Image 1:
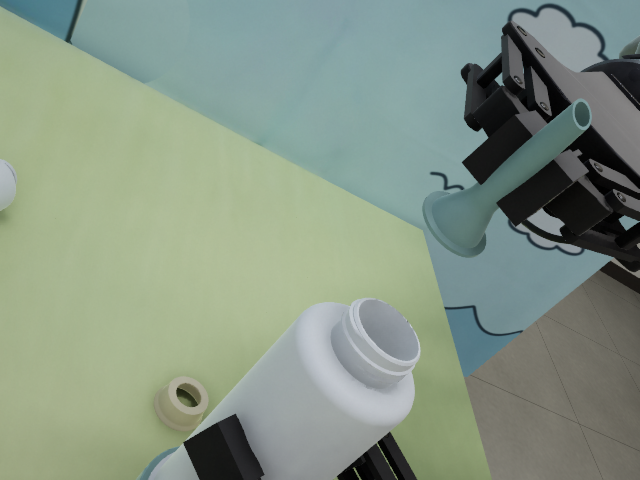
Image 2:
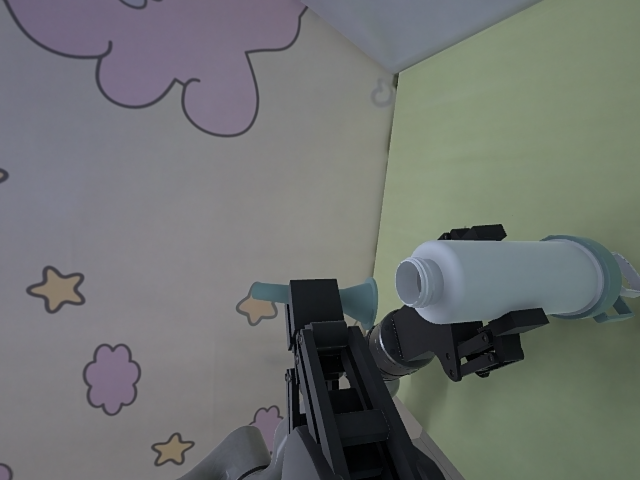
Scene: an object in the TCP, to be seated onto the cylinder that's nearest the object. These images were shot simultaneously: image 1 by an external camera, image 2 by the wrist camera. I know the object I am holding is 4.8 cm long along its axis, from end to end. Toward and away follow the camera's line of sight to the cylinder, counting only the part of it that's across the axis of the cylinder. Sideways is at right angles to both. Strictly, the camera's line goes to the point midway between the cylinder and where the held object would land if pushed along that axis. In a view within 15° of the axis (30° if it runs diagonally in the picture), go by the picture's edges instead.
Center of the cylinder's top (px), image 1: (389, 329)
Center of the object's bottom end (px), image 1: (453, 224)
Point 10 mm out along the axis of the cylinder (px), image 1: (411, 307)
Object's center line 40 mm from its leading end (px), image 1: (561, 132)
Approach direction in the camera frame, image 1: [-0.56, 0.67, 0.50]
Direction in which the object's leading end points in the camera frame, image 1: [-0.50, 0.53, 0.68]
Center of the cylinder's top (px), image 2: (407, 282)
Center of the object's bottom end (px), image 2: (369, 303)
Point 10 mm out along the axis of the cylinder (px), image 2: (389, 282)
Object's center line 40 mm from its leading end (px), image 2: (272, 292)
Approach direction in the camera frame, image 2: [0.94, 0.03, 0.34]
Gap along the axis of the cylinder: 29.7 mm
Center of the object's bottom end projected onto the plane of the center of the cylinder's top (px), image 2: (428, 300)
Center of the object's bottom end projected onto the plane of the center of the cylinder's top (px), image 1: (389, 291)
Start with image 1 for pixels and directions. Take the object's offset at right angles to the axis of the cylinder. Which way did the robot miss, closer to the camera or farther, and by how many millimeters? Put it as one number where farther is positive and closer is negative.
+15.3 mm
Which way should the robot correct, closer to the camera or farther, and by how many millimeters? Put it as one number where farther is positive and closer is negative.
-15.3 mm
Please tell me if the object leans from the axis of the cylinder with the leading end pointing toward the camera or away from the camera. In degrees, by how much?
Away, 13°
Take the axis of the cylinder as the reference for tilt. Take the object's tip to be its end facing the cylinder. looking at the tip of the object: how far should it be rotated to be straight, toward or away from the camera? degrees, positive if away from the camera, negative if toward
-13°
